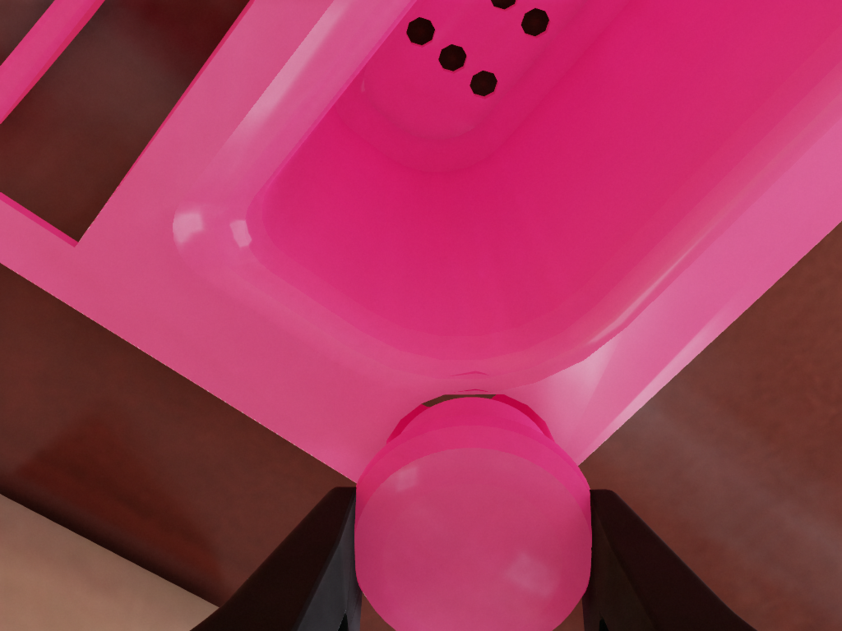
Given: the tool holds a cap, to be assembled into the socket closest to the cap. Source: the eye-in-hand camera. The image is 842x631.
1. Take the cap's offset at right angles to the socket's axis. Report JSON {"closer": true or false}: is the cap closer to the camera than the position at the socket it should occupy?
{"closer": true}

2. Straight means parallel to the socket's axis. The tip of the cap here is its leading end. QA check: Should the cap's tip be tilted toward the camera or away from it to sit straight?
The tip should be tilted 10° toward the camera.

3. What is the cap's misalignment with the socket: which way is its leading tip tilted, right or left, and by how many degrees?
Right, 4 degrees

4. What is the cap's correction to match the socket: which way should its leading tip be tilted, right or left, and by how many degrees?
Left, 4 degrees

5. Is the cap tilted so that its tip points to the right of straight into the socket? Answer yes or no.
yes
